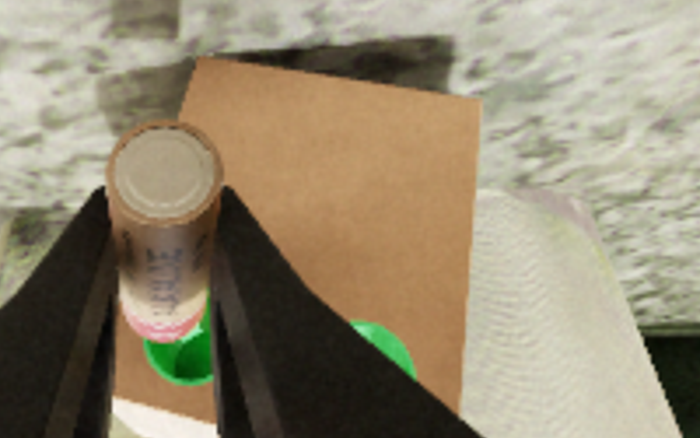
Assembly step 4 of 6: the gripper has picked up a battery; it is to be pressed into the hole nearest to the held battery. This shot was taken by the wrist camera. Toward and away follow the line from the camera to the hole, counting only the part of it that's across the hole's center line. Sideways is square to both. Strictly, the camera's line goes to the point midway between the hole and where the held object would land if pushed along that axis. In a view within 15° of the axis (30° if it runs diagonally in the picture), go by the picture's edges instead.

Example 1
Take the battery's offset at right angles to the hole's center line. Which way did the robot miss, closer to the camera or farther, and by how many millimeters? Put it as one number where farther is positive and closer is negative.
+4 mm
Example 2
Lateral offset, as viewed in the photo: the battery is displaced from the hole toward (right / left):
Left
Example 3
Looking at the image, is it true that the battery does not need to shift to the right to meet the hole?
No
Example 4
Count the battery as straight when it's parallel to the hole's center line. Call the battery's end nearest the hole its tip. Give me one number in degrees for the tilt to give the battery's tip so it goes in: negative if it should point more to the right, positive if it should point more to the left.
-9°
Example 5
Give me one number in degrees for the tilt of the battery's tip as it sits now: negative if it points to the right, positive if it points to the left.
+9°
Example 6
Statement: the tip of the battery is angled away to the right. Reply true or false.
false
